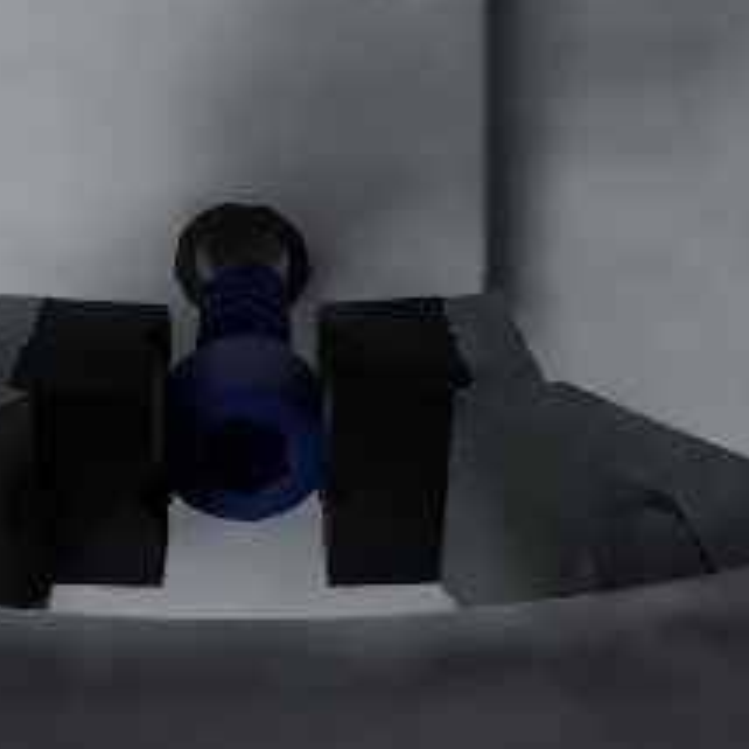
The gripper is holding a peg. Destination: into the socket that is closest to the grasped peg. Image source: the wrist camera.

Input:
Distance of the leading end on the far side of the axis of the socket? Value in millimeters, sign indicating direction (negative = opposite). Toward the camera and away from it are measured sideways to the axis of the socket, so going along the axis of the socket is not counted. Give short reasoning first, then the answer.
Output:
Leading end at (244,295), socket at (241,264)
Gap along the axis ≈ 2.3 mm
Pushed straight in, it lands at (245,287)
Its miss has a component of 22.7 px to the far side
Scale that way ≈ 9.44 px/mm
Offset = 22.7 / 9.44 = 2.4 mm
Answer: 2.4

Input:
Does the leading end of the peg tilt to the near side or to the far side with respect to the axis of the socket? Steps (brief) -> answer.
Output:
If it were straight, the peg would be seen about 19° from end-on
It's seen about 26° from end-on
Its tail end leans 26 - 19 = 7° to the far side, so its leading end points to the near side
Answer: Near side
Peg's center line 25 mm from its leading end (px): (243,433)
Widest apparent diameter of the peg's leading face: 87 px
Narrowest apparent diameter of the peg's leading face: 74 px
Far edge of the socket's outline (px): (239,307)
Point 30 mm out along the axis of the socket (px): (234,385)
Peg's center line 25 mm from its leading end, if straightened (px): (240,400)
